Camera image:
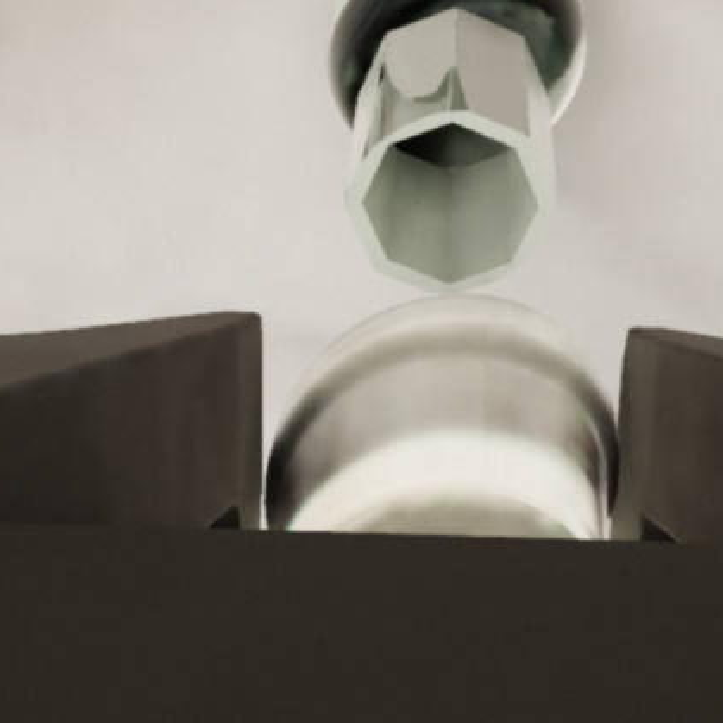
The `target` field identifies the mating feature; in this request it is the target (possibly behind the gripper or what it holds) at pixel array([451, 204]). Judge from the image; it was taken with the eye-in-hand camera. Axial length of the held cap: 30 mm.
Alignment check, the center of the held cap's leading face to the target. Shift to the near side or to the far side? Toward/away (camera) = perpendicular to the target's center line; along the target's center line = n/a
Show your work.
Leading end at x=443, y=444, target at x=451, y=204
Gap along the axis ≈ 42.4 mm
Pushed straight on, it lands at x=451, y=175
Its miss has a component of 29.8 px to the near side
Scale that way ≈ 11.16 px/mm
Offset = 29.8 / 11.16 = 2.7 mm
Final answer: far side

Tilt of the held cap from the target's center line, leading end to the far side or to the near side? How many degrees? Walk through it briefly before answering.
If it were straight, the held cap would be seen about 31° from end-on
It's seen about 20° from end-on
Its back end leans 31 - 20 = 11° to the near side, so its leading end points to the far side
Final answer: far side, 11°

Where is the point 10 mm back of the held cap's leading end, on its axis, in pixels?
x=441, y=503

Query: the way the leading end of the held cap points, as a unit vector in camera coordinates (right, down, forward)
[-0.01, -0.32, 0.95]

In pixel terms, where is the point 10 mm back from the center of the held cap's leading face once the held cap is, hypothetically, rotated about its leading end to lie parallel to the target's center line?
x=441, y=531
